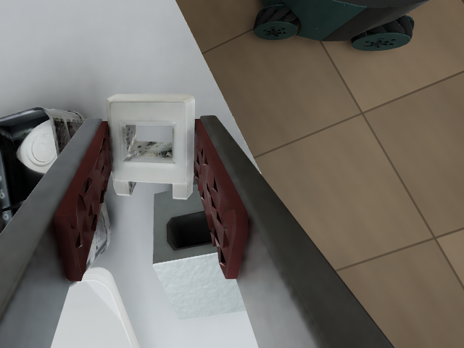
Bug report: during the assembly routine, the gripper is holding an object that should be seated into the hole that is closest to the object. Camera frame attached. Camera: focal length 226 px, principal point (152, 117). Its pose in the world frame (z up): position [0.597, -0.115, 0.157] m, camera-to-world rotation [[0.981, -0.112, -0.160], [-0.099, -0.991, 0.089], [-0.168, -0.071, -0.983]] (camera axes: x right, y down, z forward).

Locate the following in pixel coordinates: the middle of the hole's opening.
(199, 227)
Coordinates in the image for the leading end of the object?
(153, 190)
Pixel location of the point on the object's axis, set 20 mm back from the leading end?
(151, 136)
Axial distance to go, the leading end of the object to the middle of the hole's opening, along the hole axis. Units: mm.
37.5 mm
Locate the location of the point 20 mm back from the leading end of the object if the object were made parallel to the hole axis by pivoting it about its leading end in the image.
(134, 143)
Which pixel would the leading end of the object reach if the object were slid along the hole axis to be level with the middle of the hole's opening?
(180, 258)
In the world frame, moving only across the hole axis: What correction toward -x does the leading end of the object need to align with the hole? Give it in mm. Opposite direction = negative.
-9.1
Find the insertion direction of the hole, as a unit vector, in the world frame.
[0.14, -0.86, -0.49]
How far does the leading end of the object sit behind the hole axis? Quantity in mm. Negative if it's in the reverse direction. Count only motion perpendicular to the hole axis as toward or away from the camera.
-10.6
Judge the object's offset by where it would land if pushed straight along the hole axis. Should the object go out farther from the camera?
Yes
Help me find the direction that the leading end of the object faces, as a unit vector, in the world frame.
[-0.12, -0.94, -0.32]
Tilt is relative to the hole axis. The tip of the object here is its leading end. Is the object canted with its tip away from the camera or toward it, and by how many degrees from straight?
Tip toward the camera, 7.2°
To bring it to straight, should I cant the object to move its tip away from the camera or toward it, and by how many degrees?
Tip away from the camera, 7.2°
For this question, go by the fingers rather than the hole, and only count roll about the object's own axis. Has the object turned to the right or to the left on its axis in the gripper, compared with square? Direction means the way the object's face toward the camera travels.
Left
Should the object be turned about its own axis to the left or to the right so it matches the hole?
Right
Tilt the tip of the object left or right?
Right
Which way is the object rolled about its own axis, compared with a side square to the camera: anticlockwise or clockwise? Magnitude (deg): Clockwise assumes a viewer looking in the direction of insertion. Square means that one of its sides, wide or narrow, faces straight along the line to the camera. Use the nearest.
9.4° clockwise
